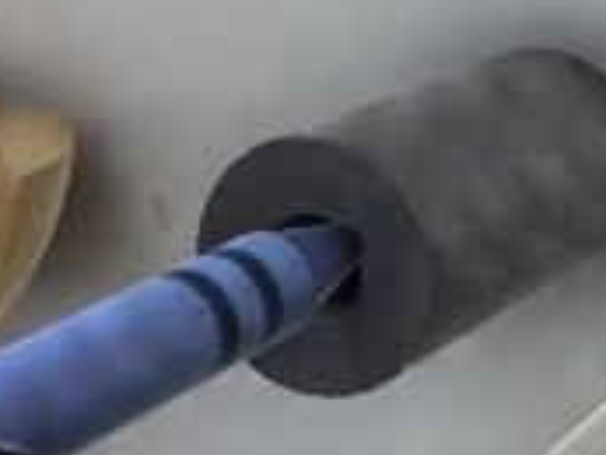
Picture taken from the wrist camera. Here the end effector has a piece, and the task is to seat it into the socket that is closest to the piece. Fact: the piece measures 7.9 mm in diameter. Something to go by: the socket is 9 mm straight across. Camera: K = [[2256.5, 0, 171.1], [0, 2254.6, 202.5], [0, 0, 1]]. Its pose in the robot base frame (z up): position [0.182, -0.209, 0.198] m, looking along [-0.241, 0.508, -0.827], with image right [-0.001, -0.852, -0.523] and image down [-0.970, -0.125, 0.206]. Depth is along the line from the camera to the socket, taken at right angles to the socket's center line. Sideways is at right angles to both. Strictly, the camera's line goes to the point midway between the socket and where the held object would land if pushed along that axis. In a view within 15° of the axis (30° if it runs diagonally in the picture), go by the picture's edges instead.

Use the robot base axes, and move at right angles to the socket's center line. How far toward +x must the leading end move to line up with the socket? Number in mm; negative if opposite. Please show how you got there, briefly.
Move toward the bottom of the picture ≈ 0.6 mm, along [-0.86, -0.51, 0.00]
Move further from the camera ≈ 5.3 mm, along [-0.51, 0.86, 0.00]
x: 0.6 × -0.86 + 5.3 × -0.51 = -3.2 mm
Answer: -3.2
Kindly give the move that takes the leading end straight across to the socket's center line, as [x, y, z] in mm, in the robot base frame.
[-3.2, 4.2, 0.0]
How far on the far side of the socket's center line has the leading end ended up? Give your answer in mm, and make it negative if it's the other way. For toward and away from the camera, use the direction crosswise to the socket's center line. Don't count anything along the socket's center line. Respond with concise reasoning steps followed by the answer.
Leading end at [346, 244], socket at [311, 269]
Gap along the axis ≈ 2.3 mm
Pushed straight in, it lands at [359, 237]
Its miss has a component of 57.8 px nearer to the camera
Scale that way ≈ 10.98 px/mm
Offset = 57.8 / 10.98 = 5.3 mm
Answer: -5.3
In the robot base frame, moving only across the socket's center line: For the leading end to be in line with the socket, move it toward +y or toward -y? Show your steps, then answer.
Move toward the bottom of the picture ≈ 0.6 mm, along [-0.86, -0.51, 0.00]
Move further from the camera ≈ 5.3 mm, along [-0.51, 0.86, 0.00]
y: 0.6 × -0.51 + 5.3 × 0.86 = 4.3 mm
Answer: +y
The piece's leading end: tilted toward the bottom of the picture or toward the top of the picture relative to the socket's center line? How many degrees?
Up, 1°
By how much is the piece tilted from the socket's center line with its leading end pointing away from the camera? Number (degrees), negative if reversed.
-1
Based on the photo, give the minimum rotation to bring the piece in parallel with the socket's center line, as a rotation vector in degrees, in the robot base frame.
[0, 1, 0]
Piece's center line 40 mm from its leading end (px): [48, 397]
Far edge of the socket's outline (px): [267, 290]
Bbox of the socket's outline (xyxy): [261, 213, 362, 324]
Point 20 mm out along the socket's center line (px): [178, 333]
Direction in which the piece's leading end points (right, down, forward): [0.53, -0.22, 0.82]
